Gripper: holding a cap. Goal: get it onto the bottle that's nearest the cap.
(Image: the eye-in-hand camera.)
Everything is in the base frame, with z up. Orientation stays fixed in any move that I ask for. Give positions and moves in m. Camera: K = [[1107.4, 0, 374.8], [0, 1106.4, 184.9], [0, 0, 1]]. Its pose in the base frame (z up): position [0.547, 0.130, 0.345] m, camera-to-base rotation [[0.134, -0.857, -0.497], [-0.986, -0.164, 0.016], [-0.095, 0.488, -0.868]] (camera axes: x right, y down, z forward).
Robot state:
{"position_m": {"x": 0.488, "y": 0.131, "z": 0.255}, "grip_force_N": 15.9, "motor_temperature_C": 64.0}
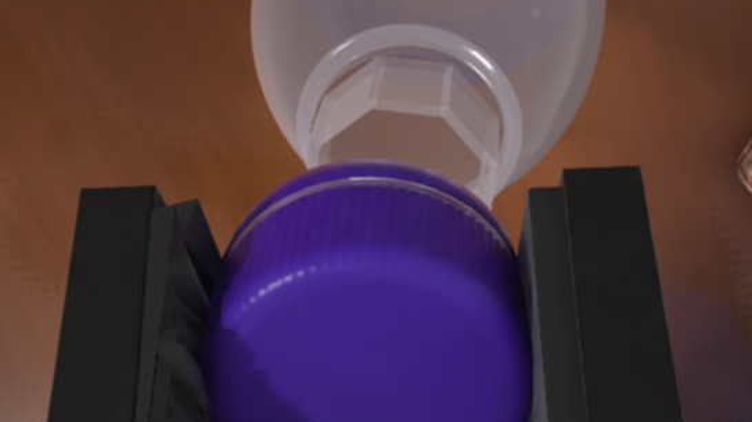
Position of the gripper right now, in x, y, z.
{"x": 0.488, "y": 0.131, "z": 0.255}
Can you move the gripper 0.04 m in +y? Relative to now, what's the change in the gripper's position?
{"x": 0.000, "y": 0.040, "z": 0.000}
